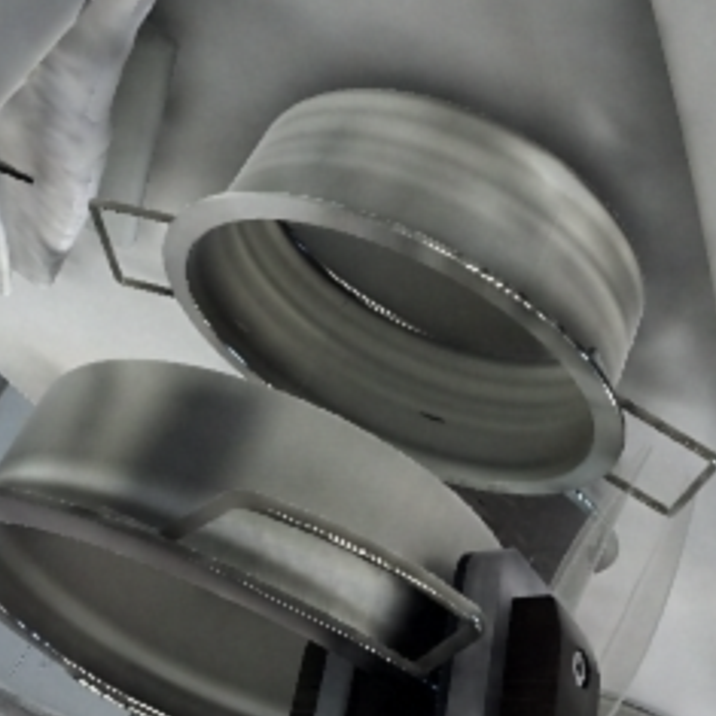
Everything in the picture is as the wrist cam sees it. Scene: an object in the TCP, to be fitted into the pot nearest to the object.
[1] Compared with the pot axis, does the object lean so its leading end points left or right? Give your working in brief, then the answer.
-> Leading end at (271, 518)
30 mm back along its center line: (197, 677)
If it were straight, that would be at (186, 677)
The difference has a component of 9.7 px right
At about 6.45 px/mm, that's 9.7 / 6.45 = 1.5 mm
Its back end leans asin(1.5 / 30) = 3° that way, so its leading end points left
Answer: left

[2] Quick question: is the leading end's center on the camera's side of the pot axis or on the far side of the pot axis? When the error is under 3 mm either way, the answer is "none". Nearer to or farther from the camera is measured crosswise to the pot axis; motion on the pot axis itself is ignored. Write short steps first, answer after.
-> Leading end at (271, 518), pot at (380, 369)
Gap along the axis ≈ 40.0 mm
Pushed straight in, it lands at (372, 327)
Its miss has a component of 33.2 px towards the camera
Scale that way ≈ 2.23 px/mm
Offset = 33.2 / 2.23 = 14.9 mm
Answer: camera's side

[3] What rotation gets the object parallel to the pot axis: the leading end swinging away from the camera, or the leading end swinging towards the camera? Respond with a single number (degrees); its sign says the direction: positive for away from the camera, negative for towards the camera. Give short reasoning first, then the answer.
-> If it were straight, the object would be seen about 76° from end-on
It's seen about 67° from end-on
Its back end leans 76 - 67 = 9° towards the camera, so its leading end points away from the camera
Answer: -9

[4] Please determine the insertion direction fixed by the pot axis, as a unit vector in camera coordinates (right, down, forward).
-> [0.41, -0.76, 0.51]

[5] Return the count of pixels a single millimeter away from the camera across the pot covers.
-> 2.1
